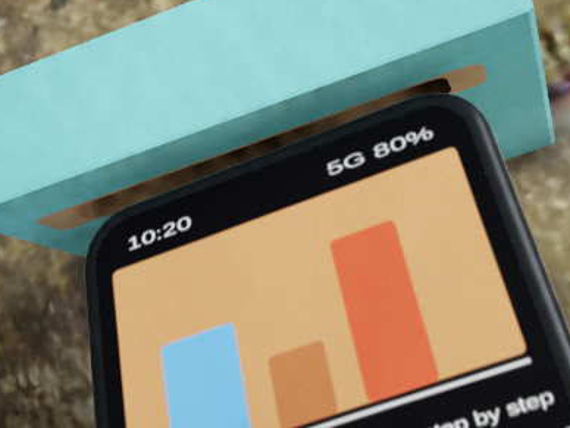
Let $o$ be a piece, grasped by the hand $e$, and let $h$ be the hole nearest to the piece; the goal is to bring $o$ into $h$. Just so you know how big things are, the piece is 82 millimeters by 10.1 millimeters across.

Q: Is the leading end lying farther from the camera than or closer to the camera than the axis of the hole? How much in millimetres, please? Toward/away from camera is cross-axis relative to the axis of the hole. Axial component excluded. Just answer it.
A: closer, 7.8 mm
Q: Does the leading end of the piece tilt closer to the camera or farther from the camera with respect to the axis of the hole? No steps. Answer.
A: farther
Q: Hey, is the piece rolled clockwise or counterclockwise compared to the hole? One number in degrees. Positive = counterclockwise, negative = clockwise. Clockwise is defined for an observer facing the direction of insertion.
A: +1
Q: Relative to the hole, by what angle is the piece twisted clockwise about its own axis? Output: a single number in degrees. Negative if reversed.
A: -1
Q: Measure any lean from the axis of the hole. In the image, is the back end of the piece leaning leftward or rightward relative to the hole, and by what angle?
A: Leftward, 2°
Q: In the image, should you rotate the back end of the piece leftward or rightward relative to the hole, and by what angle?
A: Rightward, 2°
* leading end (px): [274, 159]
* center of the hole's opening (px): [256, 152]
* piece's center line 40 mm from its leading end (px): [318, 360]
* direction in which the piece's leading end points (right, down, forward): [-0.21, -0.80, 0.57]
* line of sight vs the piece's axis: 60 deg
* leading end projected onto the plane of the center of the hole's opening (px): [268, 135]
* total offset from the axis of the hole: 8.4 mm
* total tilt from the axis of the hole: 12 deg
